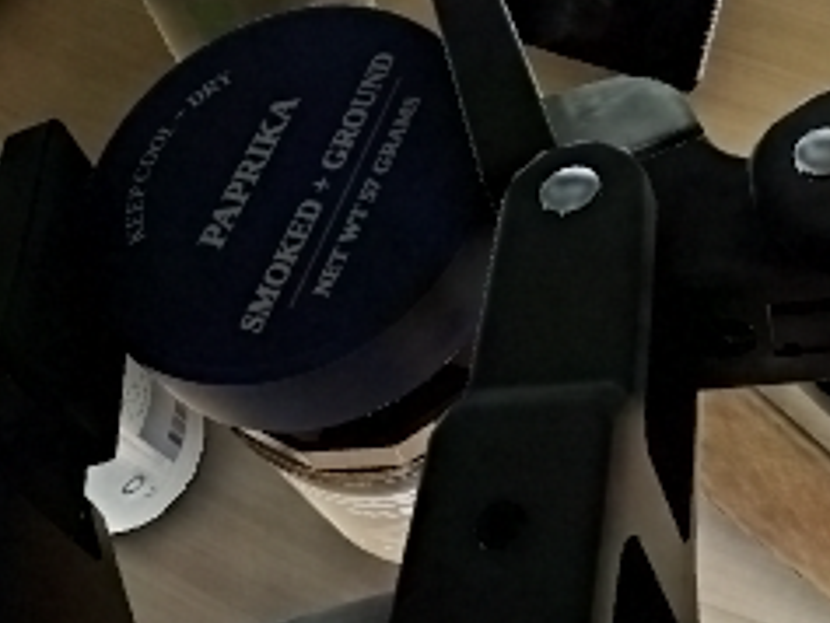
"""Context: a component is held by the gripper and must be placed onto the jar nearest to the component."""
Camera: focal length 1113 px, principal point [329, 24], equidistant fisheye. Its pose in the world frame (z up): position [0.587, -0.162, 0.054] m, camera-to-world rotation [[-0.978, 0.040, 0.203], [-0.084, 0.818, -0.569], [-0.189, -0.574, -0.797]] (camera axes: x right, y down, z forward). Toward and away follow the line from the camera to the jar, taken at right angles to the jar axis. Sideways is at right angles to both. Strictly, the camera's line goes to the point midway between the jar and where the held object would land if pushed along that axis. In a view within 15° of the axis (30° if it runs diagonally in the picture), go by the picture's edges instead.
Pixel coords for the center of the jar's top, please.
[344, 287]

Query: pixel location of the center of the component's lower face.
[313, 234]

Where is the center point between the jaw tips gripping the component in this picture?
[266, 98]

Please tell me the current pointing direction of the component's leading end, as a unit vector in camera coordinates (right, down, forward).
[0.37, 0.64, 0.68]

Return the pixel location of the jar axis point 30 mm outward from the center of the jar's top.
[294, 181]

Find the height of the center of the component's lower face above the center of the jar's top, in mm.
13.5

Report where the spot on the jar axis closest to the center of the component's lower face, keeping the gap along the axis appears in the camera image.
[324, 245]

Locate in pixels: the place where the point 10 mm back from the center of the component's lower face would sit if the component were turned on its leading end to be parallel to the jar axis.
[295, 197]

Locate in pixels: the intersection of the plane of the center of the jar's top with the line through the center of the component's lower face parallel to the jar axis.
[334, 278]

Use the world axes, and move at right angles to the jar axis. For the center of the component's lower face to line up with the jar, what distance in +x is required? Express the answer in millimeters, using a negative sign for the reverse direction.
-1.5

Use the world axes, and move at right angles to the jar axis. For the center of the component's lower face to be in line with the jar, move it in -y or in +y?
+y

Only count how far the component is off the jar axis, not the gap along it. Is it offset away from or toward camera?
Away

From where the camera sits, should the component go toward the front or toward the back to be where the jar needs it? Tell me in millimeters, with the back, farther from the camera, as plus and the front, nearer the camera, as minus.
-1.9 mm

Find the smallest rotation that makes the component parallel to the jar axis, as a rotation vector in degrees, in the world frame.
[-6, -11, 0]

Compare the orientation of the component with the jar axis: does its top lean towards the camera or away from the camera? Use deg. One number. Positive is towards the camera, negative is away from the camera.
-11

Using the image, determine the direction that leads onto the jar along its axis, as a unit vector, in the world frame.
[0.00, 0.00, -1.00]

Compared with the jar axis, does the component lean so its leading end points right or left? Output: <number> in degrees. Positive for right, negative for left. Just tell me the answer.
7

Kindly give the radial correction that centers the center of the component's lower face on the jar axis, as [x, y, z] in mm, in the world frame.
[-1.5, 1.4, 0.0]
